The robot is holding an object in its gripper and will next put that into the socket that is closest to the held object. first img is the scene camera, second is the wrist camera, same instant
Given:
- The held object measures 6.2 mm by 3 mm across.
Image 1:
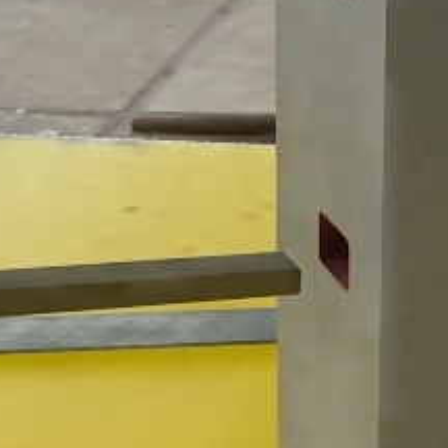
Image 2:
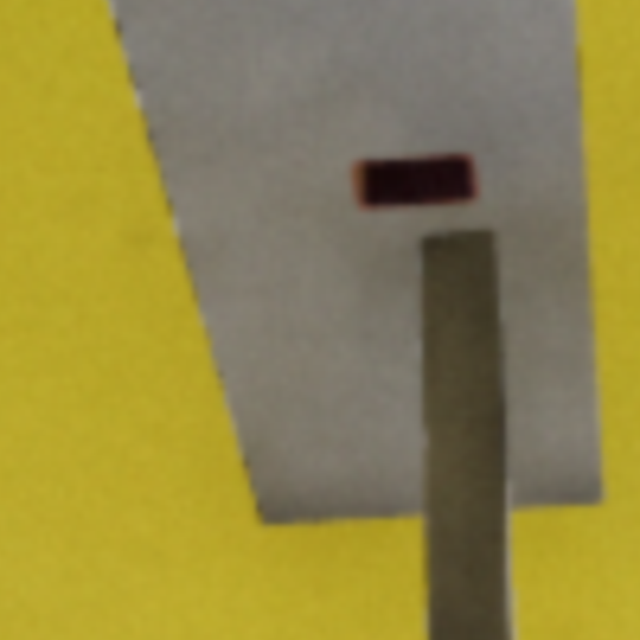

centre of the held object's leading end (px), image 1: (293, 272)
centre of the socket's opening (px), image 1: (333, 250)
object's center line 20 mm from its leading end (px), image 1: (110, 285)
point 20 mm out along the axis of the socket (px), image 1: (158, 276)
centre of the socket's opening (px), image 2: (414, 181)
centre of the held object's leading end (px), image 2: (459, 240)
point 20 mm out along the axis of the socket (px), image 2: (420, 389)
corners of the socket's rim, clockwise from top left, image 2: (353, 163), (469, 155), (474, 200), (361, 208)
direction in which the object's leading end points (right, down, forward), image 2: [-0.03, -0.83, 0.56]
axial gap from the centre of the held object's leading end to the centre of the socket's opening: 6 mm
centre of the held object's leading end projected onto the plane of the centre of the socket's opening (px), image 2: (457, 180)
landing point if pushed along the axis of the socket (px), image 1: (344, 264)

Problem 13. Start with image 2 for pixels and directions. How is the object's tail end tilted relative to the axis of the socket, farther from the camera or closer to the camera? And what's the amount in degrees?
closer, 5°

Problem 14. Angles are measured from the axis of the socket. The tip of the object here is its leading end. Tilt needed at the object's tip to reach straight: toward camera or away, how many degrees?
Toward, 5°
